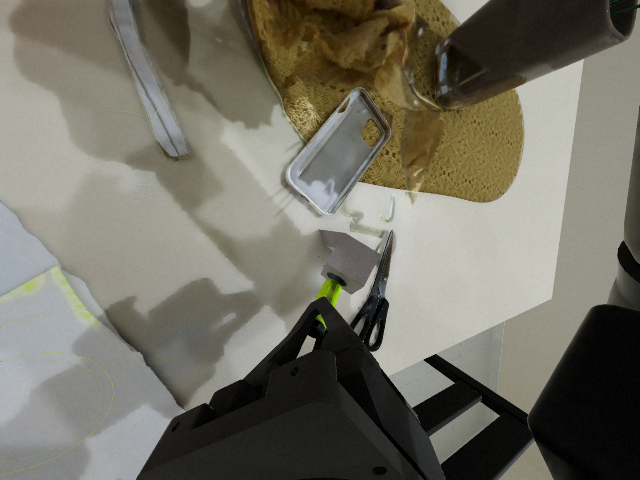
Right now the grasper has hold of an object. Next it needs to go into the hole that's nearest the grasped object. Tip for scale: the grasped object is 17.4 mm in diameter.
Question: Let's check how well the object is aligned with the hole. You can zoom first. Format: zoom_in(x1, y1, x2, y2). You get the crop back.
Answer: zoom_in(280, 250, 380, 350)
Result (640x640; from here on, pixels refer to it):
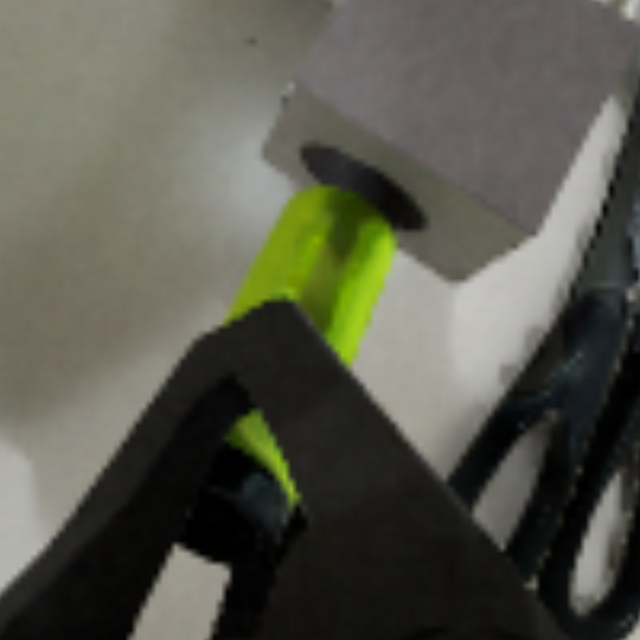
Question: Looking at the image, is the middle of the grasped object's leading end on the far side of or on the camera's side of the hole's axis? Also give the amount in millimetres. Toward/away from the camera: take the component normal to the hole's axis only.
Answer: Unclear from this view: somewhere between 9.0 mm to the camera's side and 5.0 mm to the far side. A closer look or another angle would help.
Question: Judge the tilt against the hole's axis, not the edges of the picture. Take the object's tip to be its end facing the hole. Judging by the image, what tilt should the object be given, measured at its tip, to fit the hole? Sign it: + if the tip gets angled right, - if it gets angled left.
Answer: 4°
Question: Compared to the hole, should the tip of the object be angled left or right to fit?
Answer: Right.
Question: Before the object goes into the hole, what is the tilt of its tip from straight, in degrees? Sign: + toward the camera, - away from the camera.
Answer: -25°
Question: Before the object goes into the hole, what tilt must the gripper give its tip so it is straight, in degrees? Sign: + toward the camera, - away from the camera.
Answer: +25°
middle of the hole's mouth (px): (362, 188)
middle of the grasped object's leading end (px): (341, 226)
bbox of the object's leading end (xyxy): [286, 182, 397, 270]
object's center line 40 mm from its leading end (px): (231, 460)
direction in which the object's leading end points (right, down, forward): [0.38, -0.52, 0.76]
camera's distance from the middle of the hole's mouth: 19.0 cm
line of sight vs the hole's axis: 72°
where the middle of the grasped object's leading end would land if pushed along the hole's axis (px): (366, 184)
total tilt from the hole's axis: 25°
